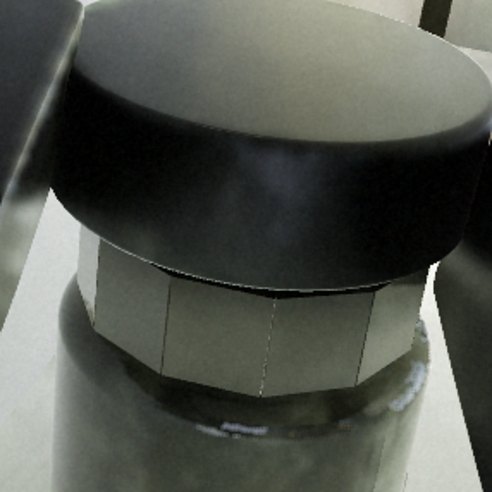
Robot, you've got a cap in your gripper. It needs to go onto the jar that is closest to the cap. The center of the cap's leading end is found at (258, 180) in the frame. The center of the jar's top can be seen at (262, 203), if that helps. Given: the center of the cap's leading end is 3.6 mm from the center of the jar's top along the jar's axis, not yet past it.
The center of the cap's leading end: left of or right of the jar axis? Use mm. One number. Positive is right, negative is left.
-0.7
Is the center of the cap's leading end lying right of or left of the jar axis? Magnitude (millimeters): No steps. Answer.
0.7 mm left
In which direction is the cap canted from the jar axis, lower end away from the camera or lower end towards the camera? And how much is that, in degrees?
1° away
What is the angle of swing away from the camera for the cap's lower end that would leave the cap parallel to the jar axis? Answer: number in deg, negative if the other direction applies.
-1
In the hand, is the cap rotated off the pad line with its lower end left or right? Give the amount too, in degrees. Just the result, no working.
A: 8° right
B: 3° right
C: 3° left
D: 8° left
A
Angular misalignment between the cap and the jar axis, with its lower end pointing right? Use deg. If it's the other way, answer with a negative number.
+1
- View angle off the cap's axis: 64°
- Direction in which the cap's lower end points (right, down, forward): [-0.12, 0.89, 0.44]
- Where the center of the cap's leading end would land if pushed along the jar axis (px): (254, 210)
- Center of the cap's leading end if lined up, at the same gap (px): (266, 173)
